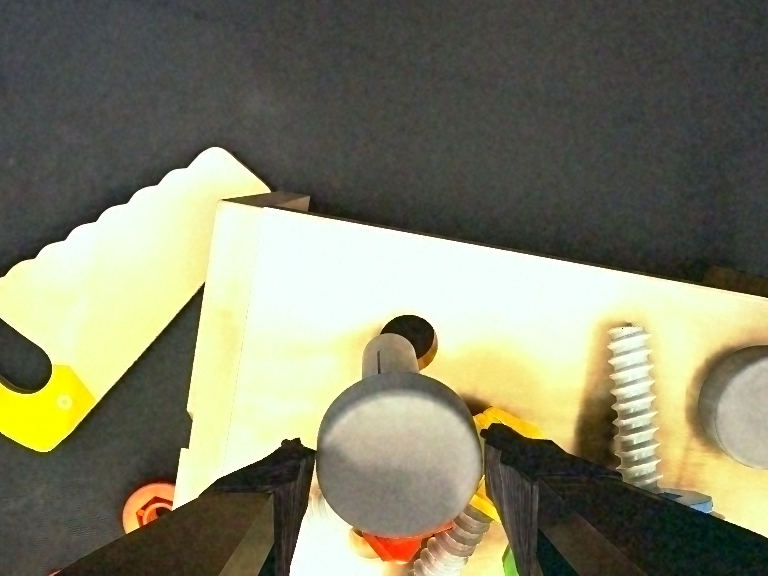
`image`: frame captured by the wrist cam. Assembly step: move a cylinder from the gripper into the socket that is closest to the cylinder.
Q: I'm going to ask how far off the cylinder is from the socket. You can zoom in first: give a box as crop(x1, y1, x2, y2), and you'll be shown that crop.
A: crop(300, 290, 490, 480)
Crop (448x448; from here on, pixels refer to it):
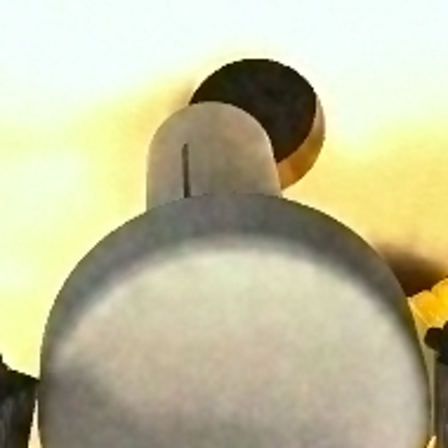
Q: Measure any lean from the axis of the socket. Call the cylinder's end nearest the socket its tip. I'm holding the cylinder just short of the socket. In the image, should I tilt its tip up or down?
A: Down
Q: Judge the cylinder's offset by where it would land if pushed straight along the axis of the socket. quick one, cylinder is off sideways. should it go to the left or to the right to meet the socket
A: to the right
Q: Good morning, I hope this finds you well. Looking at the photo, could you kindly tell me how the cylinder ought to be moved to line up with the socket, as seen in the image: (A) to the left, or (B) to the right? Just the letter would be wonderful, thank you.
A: B
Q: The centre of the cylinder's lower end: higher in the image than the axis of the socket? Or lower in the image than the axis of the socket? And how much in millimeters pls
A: 2.2 mm lower
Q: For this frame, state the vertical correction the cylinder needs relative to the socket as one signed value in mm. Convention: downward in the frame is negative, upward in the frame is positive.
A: +2.2 mm
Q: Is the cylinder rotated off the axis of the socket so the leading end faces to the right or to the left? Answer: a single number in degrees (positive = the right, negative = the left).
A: 0
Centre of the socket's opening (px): (255, 127)
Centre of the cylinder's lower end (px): (209, 159)
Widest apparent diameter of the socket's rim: 141 px
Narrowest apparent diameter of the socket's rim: 136 px
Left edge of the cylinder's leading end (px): (146, 160)
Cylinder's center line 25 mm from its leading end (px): (219, 260)
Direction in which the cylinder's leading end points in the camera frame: [-0.03, -0.30, 0.95]
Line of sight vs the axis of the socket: 14°
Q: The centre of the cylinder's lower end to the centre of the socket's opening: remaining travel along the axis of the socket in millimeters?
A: Hard to tell when looking along the axis: roughly 2 to 23 mm. A side view would settle it.
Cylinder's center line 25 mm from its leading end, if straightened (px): (217, 225)
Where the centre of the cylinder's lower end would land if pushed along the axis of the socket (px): (208, 146)
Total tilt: 8°
